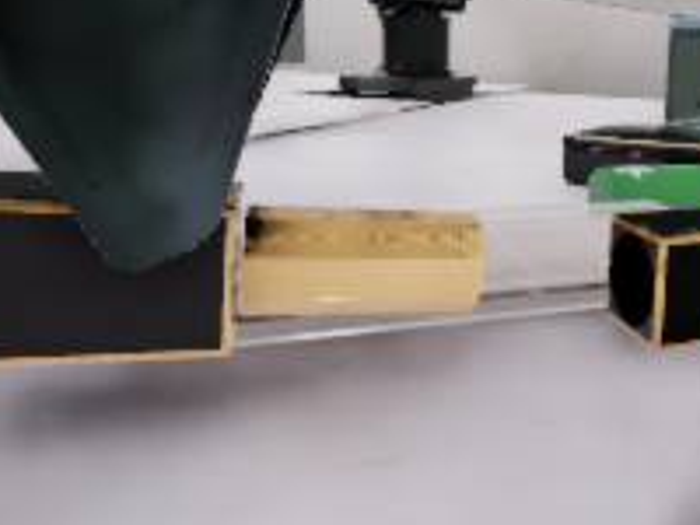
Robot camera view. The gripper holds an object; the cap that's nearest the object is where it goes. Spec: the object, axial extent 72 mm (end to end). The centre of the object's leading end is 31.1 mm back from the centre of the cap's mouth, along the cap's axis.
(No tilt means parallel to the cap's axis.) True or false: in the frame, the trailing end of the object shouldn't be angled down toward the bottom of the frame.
False
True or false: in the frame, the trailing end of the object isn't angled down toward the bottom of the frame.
True
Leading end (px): (472, 260)
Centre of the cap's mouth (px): (631, 279)
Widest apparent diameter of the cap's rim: 96 px
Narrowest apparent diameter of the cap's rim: 43 px
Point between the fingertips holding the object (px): (235, 207)
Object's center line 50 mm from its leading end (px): (132, 259)
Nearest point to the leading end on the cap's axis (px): (474, 295)
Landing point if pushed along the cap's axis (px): (629, 248)
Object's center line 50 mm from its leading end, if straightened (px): (130, 288)
